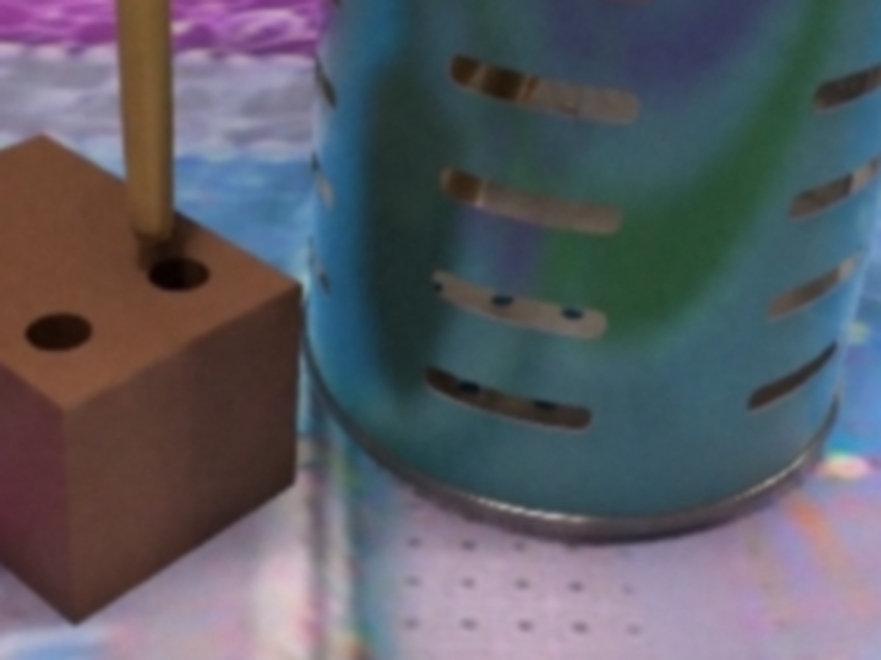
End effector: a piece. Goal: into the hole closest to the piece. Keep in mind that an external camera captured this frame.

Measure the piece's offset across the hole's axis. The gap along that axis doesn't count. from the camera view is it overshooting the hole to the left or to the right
to the left
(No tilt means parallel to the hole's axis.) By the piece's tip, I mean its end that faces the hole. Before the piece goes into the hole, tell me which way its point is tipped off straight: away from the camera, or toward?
Toward
